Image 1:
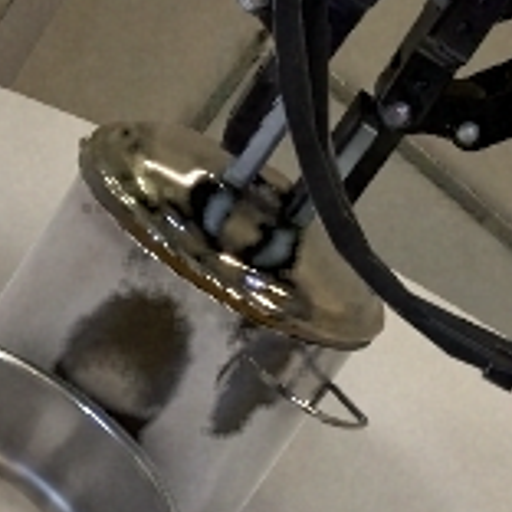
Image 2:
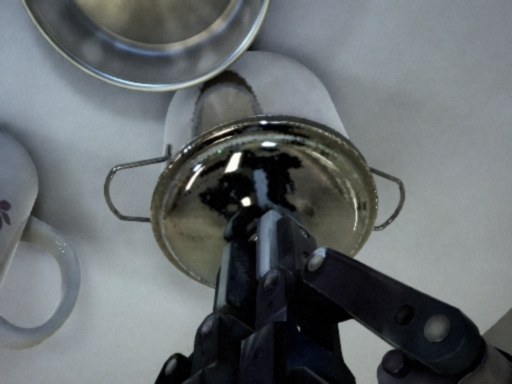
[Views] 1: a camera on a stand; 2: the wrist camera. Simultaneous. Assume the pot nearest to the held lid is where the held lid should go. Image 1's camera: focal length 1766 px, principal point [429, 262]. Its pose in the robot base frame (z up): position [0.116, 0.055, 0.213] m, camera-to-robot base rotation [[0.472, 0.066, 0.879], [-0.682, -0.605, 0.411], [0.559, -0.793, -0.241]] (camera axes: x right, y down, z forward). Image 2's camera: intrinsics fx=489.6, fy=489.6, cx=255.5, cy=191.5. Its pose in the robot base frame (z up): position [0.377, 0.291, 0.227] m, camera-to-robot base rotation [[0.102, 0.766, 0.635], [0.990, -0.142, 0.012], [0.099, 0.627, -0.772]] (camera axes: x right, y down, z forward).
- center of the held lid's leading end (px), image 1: [241, 229]
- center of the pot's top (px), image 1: [230, 242]
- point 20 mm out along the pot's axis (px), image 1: [269, 184]
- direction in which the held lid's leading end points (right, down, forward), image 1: [-0.57, 0.77, 0.27]
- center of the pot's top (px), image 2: [264, 211]
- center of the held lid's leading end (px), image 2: [265, 219]
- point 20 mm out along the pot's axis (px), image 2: [270, 244]
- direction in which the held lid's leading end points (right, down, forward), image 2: [-0.06, -0.61, 0.79]
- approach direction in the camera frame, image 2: [-0.10, -0.63, 0.77]
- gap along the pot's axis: 5 mm
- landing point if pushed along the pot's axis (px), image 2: [263, 212]
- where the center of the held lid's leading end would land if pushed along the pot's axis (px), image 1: [231, 243]
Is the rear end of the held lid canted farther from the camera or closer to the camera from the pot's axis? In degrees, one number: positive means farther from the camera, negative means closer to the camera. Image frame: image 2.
-1
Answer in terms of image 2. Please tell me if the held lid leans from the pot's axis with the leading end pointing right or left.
right
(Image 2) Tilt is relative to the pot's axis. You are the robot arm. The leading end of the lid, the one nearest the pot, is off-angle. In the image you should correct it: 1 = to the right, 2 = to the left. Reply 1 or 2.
2
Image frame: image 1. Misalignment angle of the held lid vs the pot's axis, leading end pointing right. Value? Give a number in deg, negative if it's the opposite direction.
-1
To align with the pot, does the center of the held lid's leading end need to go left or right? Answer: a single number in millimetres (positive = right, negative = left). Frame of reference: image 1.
0
